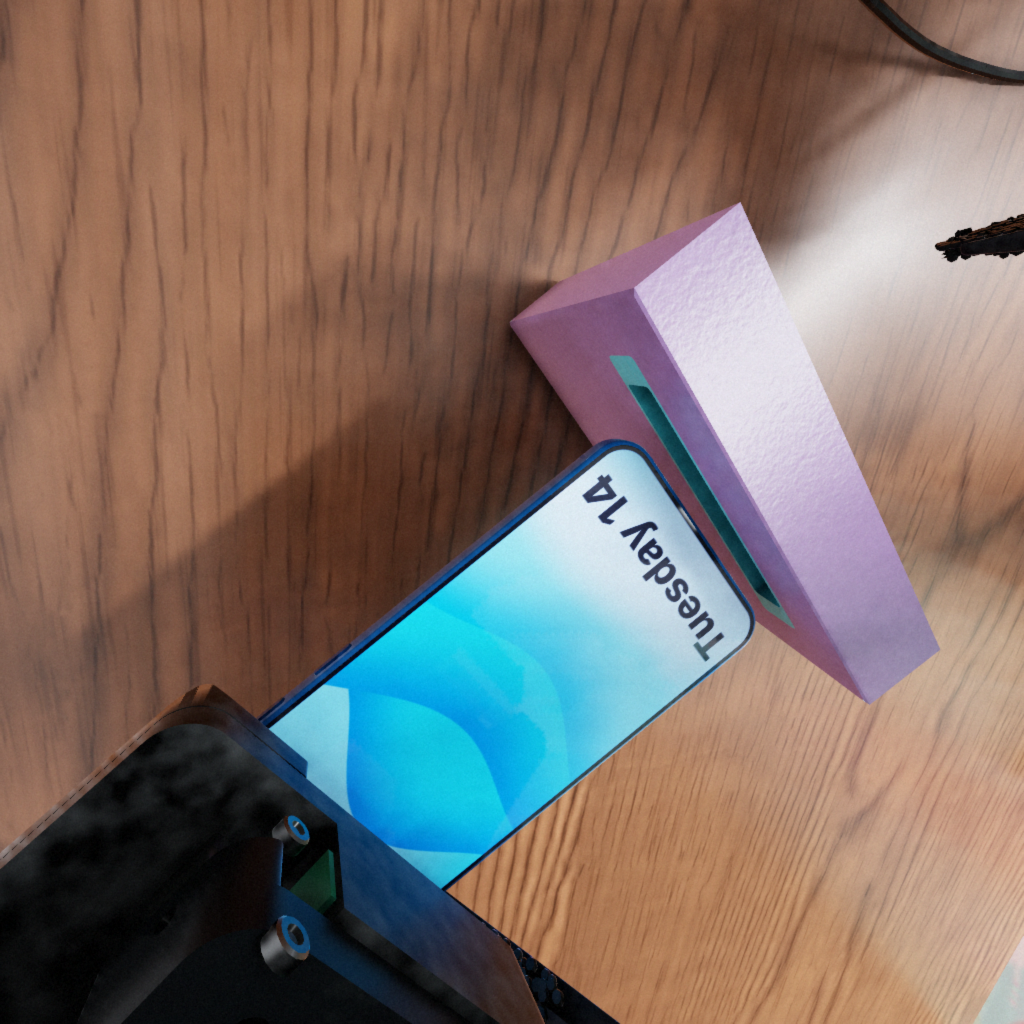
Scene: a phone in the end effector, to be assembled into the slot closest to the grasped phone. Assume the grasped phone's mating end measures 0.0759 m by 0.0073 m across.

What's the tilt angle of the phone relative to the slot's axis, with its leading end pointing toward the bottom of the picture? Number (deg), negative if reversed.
-1

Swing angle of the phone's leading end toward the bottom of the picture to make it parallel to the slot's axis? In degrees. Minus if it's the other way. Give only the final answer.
1

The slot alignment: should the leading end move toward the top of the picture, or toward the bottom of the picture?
up

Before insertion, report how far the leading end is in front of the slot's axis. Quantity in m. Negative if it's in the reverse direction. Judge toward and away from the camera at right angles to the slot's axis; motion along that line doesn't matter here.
-0.004

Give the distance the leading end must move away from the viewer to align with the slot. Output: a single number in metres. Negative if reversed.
-0.004

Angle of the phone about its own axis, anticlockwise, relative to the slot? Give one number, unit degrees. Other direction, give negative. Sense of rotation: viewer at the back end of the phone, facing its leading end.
5

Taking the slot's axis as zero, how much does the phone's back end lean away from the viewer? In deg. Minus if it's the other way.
-2
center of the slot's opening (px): (709, 504)
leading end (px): (698, 532)
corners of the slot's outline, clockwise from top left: (627, 384), (647, 386), (781, 609), (756, 592)
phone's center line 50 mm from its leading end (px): (559, 644)
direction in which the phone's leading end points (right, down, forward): [0.78, -0.63, 0.01]
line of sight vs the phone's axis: 75°

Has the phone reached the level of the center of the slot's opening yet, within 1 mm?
no
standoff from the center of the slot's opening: 0.006 m
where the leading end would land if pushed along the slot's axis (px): (716, 517)
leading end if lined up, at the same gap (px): (691, 518)
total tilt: 2°
